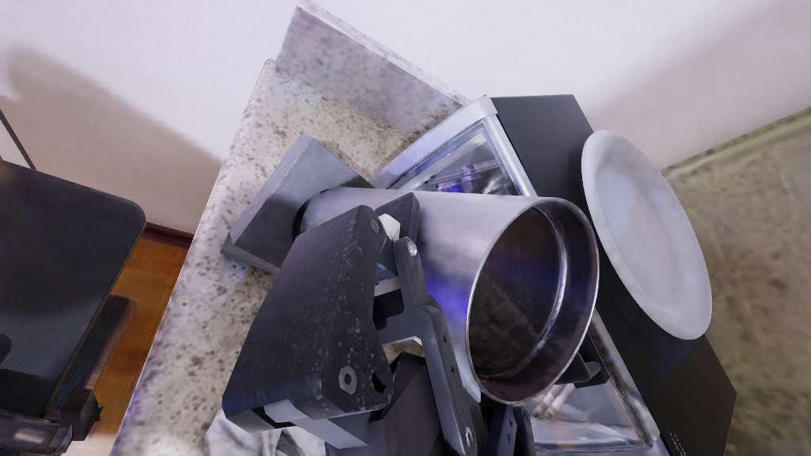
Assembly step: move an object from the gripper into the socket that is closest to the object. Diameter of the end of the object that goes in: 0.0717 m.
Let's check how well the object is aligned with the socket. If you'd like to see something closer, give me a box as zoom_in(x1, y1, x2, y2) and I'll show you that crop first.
zoom_in(160, 80, 520, 440)
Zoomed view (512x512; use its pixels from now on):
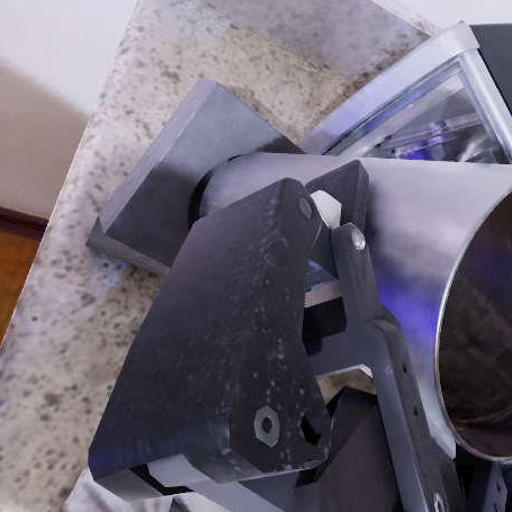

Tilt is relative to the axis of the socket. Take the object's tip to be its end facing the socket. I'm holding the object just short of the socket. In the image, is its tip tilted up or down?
Down

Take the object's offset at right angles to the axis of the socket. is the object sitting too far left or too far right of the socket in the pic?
too far right

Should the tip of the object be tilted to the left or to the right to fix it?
The tip should be tilted to the right.

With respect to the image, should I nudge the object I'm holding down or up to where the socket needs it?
down

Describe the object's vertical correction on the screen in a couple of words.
Move it down

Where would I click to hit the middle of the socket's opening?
[249, 213]

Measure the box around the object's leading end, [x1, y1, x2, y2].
[198, 152, 311, 271]

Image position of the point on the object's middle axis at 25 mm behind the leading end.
[277, 219]

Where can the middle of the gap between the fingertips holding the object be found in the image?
[399, 248]

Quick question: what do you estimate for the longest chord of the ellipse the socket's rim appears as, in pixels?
122

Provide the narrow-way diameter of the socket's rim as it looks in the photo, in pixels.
110

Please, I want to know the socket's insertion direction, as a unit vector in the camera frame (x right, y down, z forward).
[-0.50, -0.27, 0.82]

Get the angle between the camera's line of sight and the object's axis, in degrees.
25

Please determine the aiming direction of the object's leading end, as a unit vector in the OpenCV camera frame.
[-0.55, -0.14, 0.82]

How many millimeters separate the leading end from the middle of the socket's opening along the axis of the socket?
11 mm

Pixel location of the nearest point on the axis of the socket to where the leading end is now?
[255, 218]

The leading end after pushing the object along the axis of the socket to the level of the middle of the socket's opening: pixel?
[252, 208]

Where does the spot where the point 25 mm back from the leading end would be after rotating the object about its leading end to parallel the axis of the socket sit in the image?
[275, 225]
